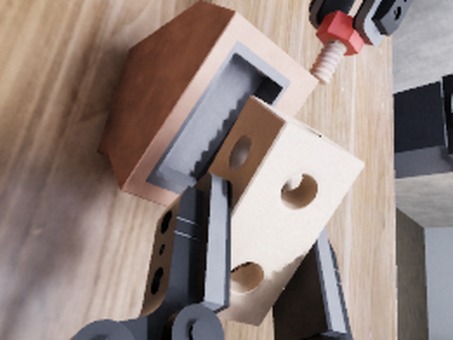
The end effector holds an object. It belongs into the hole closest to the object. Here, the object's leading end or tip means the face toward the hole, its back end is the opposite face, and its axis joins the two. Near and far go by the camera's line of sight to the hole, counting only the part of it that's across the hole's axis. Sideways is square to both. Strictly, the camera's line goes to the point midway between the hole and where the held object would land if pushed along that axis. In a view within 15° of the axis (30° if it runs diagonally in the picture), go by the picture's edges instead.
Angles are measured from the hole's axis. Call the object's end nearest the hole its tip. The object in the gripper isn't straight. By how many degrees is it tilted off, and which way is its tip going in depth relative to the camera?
9.7°, tip away from the camera
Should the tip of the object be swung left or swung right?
It should be swung left.
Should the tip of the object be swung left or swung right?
It should be swung left.
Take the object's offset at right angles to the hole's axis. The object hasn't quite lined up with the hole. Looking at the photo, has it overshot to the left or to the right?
It has overshot to the left.
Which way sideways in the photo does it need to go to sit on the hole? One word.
right
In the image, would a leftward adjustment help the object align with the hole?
No
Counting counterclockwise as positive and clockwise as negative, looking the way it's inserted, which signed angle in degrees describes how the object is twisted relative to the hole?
5.3°
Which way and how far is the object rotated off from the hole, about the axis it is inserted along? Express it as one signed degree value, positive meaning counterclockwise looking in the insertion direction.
+5.3°
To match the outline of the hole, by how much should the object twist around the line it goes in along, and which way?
Clockwise, 5.3°.
